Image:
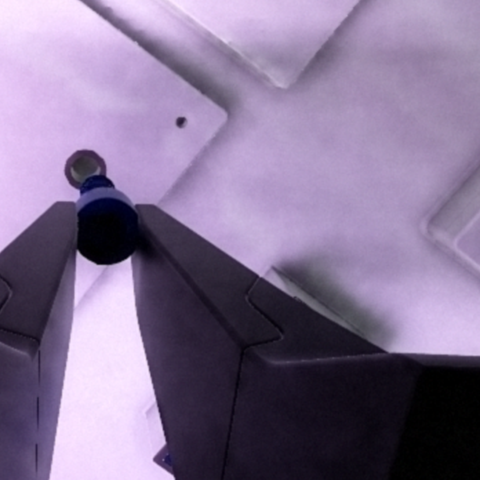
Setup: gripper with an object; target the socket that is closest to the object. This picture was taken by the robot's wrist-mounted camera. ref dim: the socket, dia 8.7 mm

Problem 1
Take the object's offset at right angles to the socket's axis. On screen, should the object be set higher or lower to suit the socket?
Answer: lower
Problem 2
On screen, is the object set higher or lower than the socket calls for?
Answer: higher
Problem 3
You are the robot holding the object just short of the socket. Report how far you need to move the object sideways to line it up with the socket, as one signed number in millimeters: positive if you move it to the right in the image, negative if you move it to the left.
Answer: -2 mm
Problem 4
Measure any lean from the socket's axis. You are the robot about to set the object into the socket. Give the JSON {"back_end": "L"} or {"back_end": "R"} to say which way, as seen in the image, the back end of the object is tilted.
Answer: {"back_end": "R"}
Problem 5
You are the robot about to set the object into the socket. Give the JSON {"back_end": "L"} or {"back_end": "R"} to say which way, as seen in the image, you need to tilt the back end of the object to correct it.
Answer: {"back_end": "L"}
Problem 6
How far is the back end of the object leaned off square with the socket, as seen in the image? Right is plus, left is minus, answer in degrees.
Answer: 1.6°
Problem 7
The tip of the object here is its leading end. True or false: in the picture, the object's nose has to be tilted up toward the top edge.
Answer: True
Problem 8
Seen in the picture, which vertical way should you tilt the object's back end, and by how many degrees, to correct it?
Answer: Down, 1.7°
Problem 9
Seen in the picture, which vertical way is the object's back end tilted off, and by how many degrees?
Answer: Up, 1.7°
